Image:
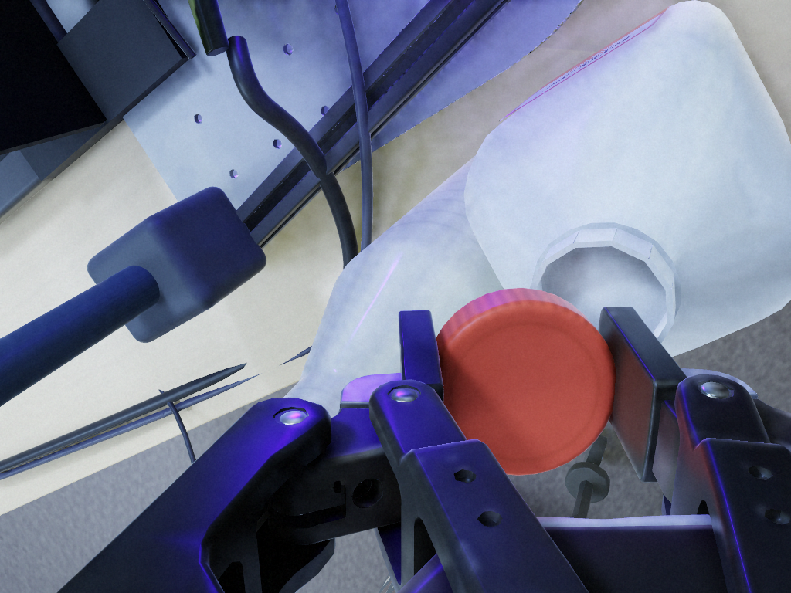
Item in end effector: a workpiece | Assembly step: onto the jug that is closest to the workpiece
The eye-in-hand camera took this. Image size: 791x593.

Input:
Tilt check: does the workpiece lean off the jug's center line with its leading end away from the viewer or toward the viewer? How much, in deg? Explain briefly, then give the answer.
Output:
Leading end at [514, 370]
10 mm back along its center line: [522, 388]
If it were straight, that would be at [503, 393]
The difference has a component of 9.8 px toward the viewer
At about 3.88 px/mm, that's 9.8 / 3.88 = 2.5 mm
Its back end leans asin(2.5 / 10) = 14° that way, so its leading end points away from the viewer
So: 14° away
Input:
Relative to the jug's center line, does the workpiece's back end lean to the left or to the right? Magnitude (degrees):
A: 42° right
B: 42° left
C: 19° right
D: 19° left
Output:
C
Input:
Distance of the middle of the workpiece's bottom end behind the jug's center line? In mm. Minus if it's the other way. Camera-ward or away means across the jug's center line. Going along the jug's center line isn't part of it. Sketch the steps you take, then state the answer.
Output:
Leading end at [514, 370], jug at [598, 306]
Gap along the axis ≈ 21.4 mm
Pushed straight on, it lands at [533, 329]
Its miss has a component of 44.4 px away from the viewer
Scale that way ≈ 3.63 px/mm
Offset = 44.4 / 3.63 = 12.2 mm
So: 12.2
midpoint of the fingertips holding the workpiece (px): [512, 345]
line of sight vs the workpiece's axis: 24°
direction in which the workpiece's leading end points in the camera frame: [-0.01, -0.27, 0.96]
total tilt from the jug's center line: 24°
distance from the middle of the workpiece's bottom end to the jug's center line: 17.3 mm
